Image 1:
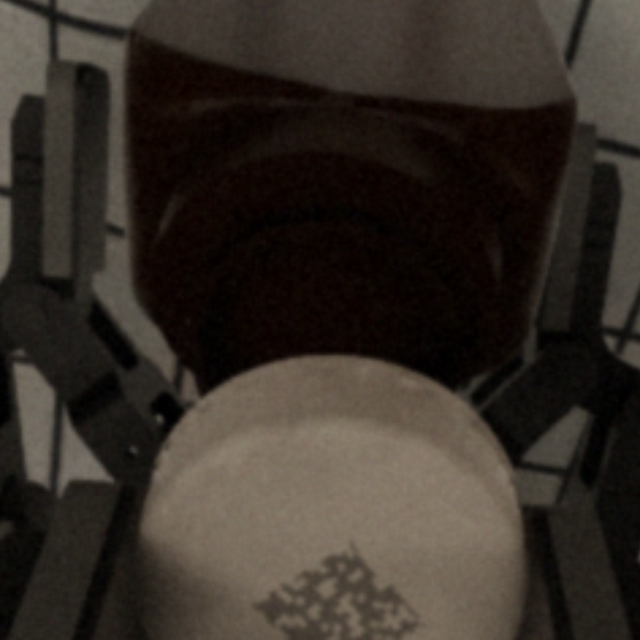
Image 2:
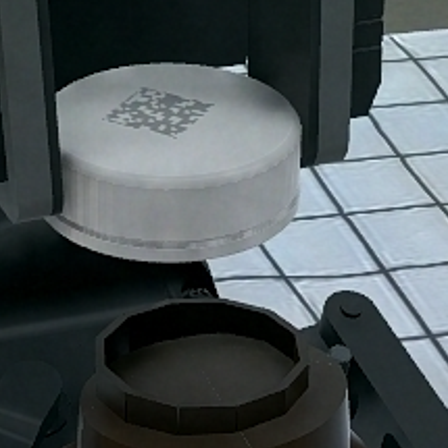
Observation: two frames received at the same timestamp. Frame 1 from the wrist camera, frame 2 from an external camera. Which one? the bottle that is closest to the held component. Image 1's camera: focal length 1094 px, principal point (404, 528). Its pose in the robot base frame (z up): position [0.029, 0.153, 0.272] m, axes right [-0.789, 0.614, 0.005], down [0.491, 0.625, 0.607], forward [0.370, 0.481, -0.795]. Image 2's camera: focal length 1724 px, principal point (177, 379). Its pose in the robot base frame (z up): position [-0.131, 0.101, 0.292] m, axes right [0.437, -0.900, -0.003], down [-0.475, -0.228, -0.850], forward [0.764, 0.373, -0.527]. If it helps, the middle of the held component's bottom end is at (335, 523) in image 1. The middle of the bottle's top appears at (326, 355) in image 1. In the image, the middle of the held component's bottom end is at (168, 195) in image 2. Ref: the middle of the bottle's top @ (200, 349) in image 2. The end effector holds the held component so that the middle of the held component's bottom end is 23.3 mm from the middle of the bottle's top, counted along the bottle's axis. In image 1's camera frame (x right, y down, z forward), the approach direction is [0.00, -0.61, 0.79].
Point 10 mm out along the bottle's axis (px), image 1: (321, 399)
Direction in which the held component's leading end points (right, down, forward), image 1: [-0.02, -0.55, 0.83]
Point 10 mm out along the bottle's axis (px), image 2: (201, 291)
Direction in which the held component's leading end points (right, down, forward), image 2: [-0.01, 0.81, 0.58]
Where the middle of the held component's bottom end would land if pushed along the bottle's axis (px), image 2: (169, 330)
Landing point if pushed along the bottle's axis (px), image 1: (343, 408)
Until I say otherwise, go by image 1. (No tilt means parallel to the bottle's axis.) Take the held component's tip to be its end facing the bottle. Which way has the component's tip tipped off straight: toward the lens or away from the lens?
Away from the lens, by 3.8°.
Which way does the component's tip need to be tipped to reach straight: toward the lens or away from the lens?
Toward the lens, by 3.8°.
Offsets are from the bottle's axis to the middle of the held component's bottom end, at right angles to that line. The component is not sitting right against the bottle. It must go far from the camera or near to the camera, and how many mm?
Near to the camera, by 7.0 mm.
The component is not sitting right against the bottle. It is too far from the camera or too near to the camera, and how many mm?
Too far from the camera, by 7.0 mm.
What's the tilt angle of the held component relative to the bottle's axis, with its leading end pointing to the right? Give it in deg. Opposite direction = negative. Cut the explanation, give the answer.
-0.6
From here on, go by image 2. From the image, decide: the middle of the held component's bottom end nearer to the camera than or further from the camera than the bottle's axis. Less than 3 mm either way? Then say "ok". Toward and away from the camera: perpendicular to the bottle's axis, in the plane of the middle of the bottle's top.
Further
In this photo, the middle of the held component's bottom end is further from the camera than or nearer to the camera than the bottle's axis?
Further
